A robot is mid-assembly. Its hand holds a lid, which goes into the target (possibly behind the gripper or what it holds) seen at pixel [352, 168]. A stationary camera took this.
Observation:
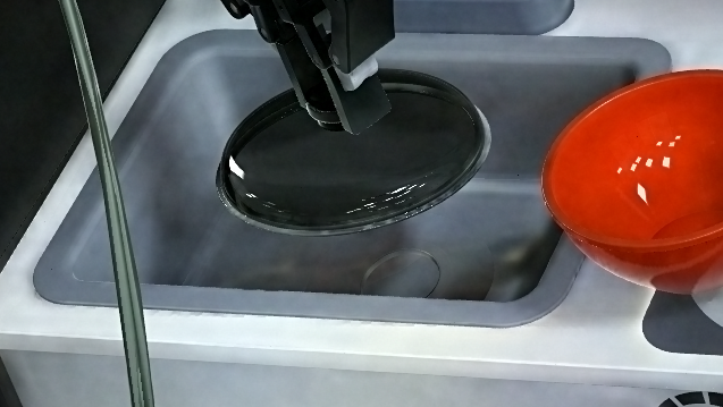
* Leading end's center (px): x=353, y=161
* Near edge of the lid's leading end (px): x=380, y=230
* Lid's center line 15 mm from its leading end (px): x=347, y=132
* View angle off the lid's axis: 59°
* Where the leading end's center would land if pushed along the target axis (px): x=360, y=181

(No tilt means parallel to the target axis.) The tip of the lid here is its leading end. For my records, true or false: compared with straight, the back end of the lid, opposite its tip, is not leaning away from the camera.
False

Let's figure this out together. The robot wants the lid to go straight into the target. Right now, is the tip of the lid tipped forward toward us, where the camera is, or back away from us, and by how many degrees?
Forward toward us, 6 degrees.

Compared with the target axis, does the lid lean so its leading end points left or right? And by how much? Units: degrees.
Left, 6°

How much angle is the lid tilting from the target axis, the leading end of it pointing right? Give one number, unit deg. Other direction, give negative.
-6

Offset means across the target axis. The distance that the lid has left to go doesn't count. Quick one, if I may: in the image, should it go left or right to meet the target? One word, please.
left

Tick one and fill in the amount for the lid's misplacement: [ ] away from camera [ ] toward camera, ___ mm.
Toward camera, 11 mm

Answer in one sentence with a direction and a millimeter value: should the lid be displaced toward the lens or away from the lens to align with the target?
It should be displaced 11 mm away from the lens.
